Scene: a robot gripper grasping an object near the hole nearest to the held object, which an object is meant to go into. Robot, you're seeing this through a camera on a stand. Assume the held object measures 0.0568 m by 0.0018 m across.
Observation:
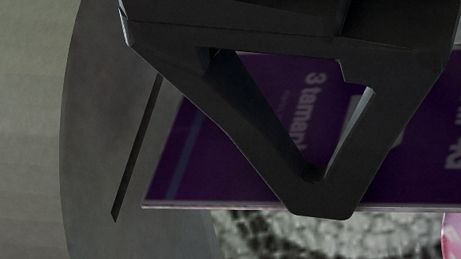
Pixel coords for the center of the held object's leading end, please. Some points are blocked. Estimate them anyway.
x=170, y=127
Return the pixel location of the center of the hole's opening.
x=144, y=123
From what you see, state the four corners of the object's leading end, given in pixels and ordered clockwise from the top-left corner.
x=197, y=52, x=199, y=57, x=141, y=208, x=140, y=202
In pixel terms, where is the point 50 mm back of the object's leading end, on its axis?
x=363, y=126
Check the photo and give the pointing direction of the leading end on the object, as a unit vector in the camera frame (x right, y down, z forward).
[-0.91, 0.00, 0.41]
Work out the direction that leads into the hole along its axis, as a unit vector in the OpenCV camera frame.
[-0.92, -0.06, 0.40]
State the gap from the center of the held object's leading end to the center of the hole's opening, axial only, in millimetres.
7.9 mm
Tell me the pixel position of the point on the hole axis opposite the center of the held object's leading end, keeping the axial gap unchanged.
x=173, y=125
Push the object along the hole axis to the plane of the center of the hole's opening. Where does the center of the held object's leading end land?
x=141, y=125
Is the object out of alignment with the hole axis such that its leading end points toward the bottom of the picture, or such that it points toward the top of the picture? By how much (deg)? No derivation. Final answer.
down, 4°
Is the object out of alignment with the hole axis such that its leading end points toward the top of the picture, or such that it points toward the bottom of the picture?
down
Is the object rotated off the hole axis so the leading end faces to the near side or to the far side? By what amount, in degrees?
far side, 1°
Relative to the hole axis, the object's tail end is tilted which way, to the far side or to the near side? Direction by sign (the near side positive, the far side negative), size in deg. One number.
+1
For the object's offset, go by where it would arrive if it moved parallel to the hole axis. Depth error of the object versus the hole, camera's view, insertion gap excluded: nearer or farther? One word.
nearer
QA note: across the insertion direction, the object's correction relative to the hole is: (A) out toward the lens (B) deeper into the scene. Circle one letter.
B
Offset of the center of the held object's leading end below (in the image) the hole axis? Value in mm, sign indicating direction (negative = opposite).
+0.6
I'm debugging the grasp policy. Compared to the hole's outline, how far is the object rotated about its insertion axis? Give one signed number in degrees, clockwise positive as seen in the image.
10°
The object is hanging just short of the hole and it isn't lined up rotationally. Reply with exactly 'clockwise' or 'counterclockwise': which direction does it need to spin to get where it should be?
counterclockwise
